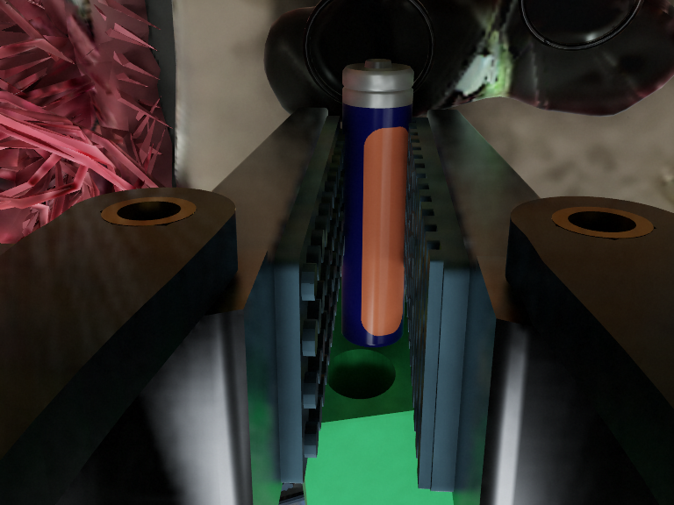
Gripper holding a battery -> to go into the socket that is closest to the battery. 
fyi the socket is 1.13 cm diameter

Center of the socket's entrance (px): (360, 373)
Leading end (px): (372, 334)
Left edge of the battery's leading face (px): (341, 333)
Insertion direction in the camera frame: [0.03, 0.82, 0.58]
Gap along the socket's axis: 3 mm
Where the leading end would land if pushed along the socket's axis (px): (372, 345)
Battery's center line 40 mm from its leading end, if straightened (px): (371, 111)

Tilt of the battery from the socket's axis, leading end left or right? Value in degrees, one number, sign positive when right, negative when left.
-1

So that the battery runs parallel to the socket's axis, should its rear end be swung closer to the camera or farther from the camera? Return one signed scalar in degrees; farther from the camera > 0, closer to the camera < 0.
-14

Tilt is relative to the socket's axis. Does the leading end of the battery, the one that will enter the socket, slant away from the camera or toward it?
toward

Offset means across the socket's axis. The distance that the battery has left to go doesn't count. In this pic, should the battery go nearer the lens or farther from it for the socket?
Nearer

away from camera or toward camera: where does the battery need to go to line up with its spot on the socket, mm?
toward camera, 7 mm
